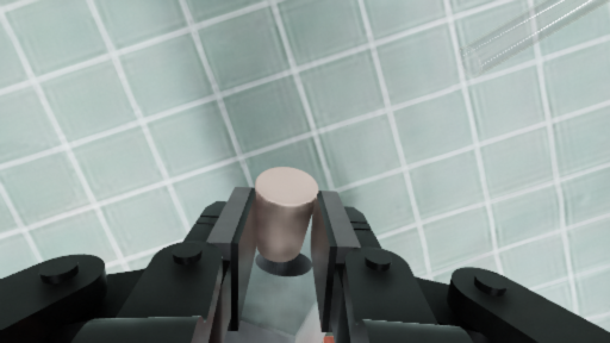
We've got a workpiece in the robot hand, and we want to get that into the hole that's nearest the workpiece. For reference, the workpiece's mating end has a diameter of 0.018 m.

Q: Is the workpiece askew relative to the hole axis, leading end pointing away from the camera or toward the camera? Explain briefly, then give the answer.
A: If it were straight, the workpiece would be seen about 65° from end-on
It's seen about 42° from end-on
Its rear end leans 65 - 42 = 23° toward the camera, so its leading end points away from the camera
=> Away
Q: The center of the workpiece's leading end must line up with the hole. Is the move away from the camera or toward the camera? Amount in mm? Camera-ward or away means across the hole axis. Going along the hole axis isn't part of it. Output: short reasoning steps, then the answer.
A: Leading end at x=278, y=244, hole at x=283, y=261
Gap along the axis ≈ 9.8 mm
Pushed straight in, it lands at x=275, y=270
Its miss has a component of 9.3 px toward the camera
Scale that way ≈ 1.34 px/mm
Offset = 9.3 / 1.34 = 6.9 mm
=> 6.9 mm away
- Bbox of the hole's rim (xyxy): [255, 248, 312, 276]
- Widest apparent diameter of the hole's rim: 57 px
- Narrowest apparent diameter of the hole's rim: 27 px
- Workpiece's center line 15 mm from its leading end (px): x=283, y=213
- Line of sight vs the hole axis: 63 degrees
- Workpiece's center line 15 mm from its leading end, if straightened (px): x=284, y=203
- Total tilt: 24 degrees
